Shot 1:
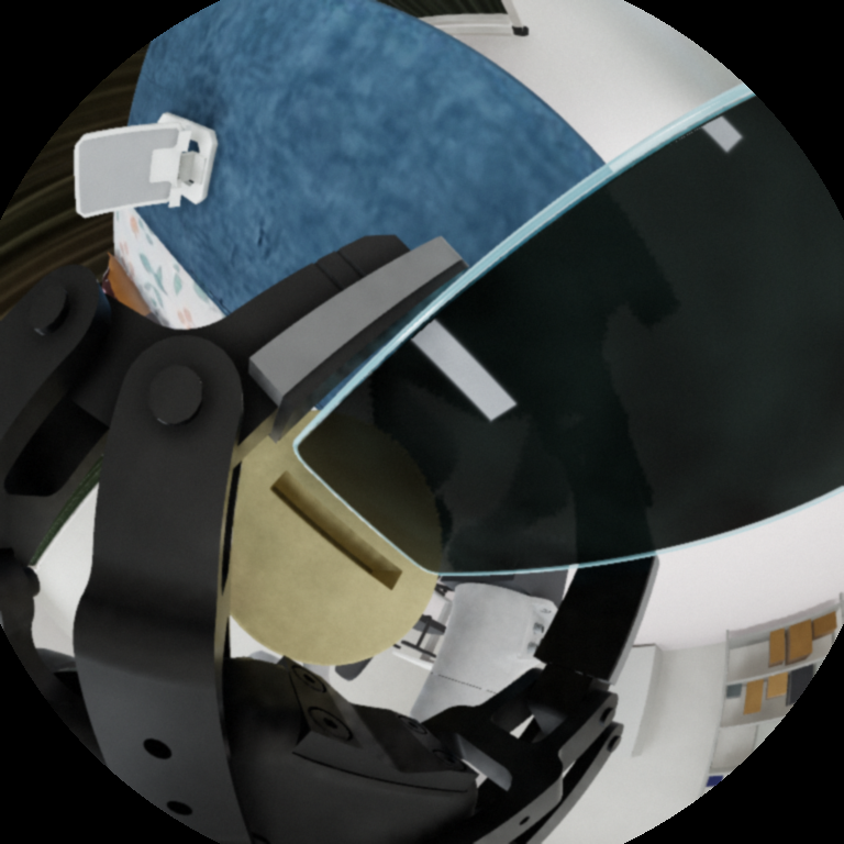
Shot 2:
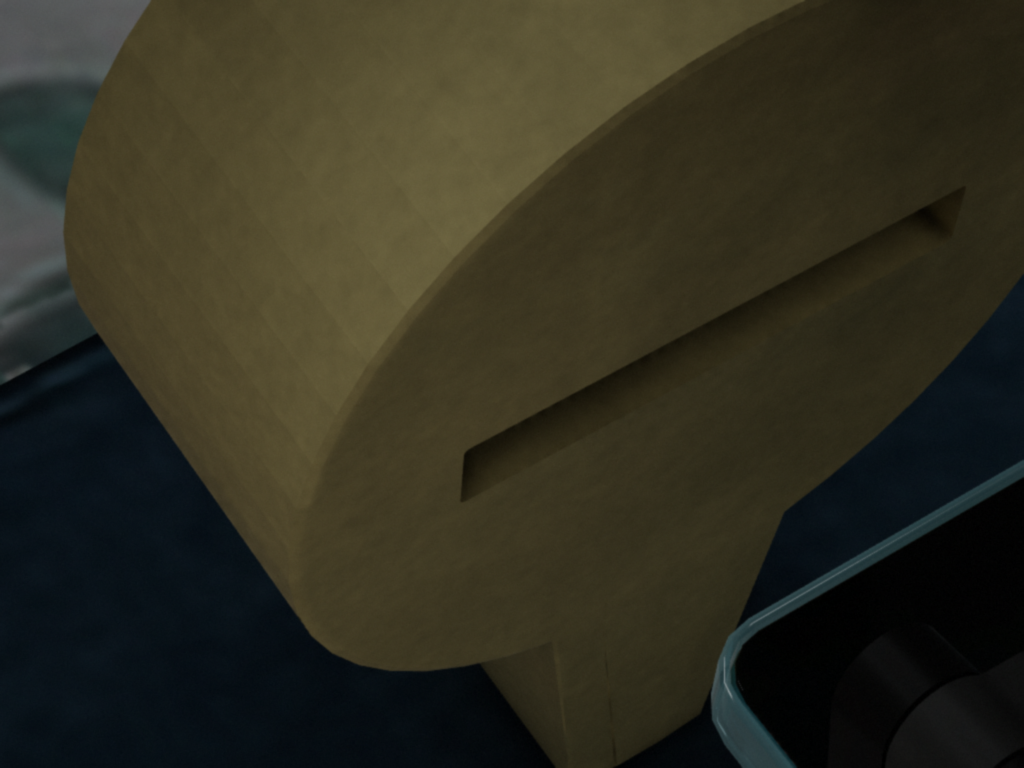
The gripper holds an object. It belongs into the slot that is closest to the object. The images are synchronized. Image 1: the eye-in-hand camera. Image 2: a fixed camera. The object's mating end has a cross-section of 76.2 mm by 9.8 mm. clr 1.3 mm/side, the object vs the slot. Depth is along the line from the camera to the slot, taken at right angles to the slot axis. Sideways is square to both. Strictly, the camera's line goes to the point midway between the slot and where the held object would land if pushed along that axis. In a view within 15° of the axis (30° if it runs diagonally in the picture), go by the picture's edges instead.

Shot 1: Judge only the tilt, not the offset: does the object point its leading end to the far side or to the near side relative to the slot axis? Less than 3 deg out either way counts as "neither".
neither
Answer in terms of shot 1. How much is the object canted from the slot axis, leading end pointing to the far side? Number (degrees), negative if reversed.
+1
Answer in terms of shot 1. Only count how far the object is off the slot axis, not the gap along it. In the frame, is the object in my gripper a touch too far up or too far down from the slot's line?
up
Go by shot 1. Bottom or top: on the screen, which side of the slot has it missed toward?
top
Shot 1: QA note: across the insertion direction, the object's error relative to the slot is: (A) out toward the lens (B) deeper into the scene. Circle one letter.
A
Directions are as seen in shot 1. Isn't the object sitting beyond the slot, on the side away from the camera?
No
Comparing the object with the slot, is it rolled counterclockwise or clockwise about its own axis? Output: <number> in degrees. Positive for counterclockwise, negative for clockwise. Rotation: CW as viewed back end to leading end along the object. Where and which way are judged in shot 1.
-1
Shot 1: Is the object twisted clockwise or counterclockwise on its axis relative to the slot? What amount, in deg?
1 deg clockwise
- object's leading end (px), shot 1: [367, 510]
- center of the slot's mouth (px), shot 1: [340, 535]
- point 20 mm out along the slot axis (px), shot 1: [359, 532]
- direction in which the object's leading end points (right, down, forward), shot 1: [-0.61, 0.35, 0.72]
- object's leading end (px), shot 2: [929, 528]
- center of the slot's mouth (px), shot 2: [718, 340]
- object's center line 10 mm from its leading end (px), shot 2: [979, 587]
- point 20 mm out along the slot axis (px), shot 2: [811, 453]
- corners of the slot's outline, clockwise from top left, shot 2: [464, 451], [967, 184], [951, 239], [460, 504]
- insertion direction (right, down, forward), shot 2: [-0.55, -0.71, 0.43]
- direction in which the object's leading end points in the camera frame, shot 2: [-0.56, -0.70, 0.45]
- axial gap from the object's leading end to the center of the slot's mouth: 35 mm
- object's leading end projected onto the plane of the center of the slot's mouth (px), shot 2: [763, 330]
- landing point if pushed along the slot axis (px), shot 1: [332, 519]
